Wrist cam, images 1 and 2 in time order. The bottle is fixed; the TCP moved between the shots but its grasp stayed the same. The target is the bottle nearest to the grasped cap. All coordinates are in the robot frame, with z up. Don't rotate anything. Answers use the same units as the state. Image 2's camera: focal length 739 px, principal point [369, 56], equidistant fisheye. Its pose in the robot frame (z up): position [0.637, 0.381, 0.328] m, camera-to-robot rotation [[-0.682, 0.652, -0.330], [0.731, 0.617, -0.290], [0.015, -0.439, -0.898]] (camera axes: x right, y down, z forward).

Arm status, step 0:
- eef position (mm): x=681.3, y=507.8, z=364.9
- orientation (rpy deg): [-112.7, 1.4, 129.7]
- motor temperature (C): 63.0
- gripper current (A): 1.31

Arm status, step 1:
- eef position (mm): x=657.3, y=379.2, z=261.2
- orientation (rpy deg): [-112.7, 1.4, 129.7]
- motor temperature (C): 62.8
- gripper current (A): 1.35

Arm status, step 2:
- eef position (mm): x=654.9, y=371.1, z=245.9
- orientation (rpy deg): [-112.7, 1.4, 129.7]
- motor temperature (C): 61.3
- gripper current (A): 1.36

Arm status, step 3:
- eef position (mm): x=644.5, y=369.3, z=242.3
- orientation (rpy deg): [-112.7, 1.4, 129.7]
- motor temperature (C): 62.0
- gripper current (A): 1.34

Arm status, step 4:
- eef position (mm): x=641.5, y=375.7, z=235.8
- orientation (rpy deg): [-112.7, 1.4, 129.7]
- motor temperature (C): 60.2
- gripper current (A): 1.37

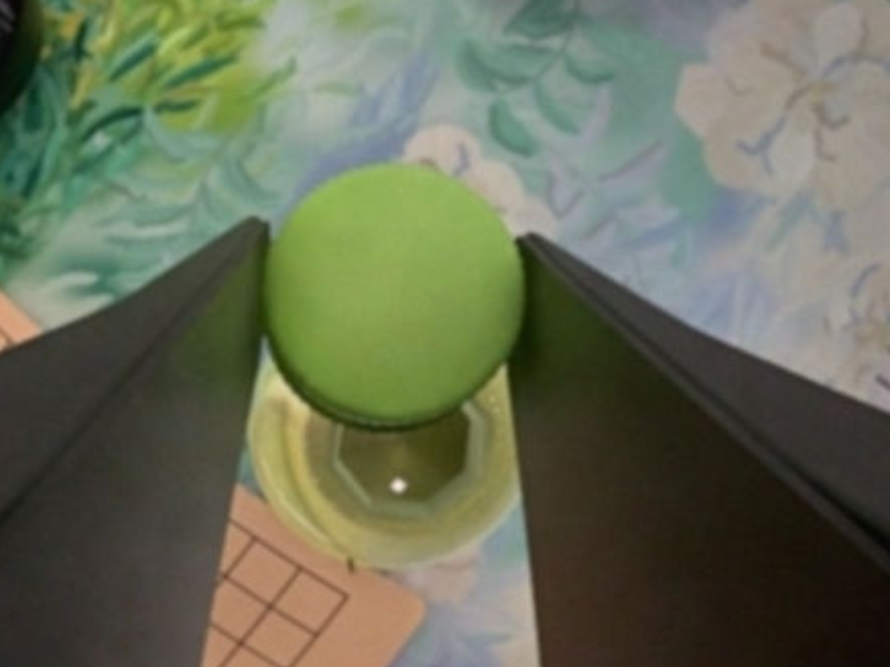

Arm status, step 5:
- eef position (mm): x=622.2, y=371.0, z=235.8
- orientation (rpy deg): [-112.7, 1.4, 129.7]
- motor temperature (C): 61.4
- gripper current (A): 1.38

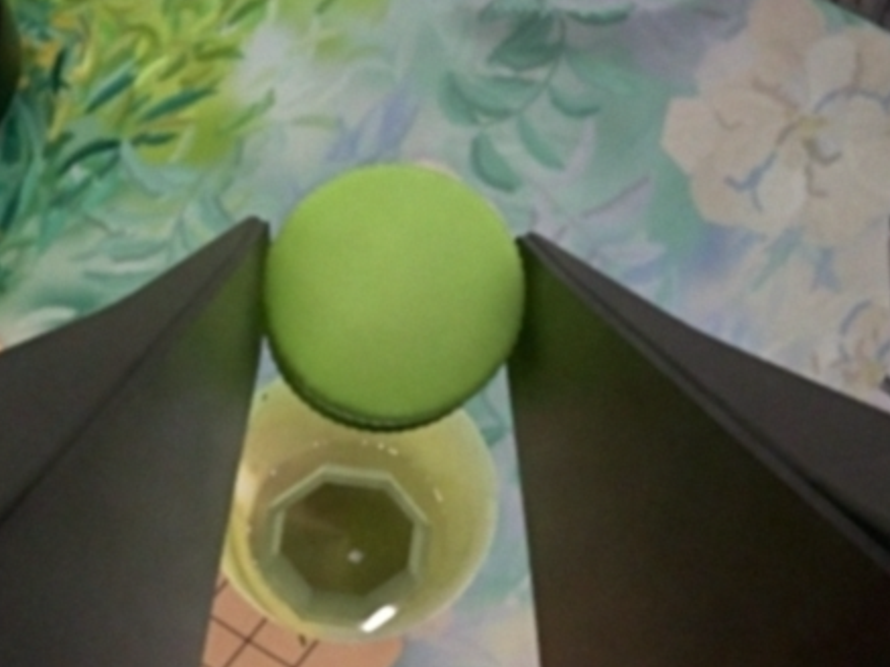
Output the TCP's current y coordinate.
371.0 mm
